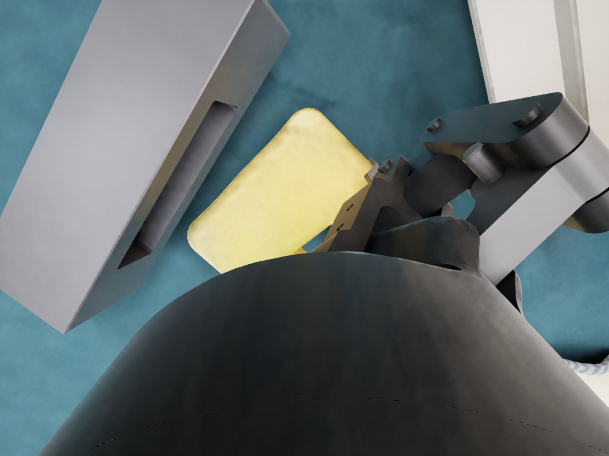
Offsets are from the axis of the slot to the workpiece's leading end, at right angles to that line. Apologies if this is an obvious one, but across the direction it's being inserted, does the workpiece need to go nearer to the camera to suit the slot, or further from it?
nearer
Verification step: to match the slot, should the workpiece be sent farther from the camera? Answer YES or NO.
NO
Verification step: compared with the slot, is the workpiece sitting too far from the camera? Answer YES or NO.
YES
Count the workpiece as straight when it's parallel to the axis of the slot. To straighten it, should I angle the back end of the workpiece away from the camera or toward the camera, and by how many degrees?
Toward the camera, 11 degrees
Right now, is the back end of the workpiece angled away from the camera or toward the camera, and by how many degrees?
Away from the camera, 11 degrees
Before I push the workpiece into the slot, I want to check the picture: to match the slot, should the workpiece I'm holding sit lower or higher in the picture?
lower
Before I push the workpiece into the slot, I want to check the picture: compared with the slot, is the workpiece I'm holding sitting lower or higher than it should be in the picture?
higher
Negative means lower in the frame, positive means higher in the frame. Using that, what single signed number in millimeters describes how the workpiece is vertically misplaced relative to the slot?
+21 mm
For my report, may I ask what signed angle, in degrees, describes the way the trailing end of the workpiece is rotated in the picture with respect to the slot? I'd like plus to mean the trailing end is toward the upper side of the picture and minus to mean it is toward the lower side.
-7°
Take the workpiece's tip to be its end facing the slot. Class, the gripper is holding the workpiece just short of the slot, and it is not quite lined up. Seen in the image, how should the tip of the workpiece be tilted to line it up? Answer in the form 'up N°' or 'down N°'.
down 7°
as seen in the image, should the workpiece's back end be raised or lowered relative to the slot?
it should be raised.
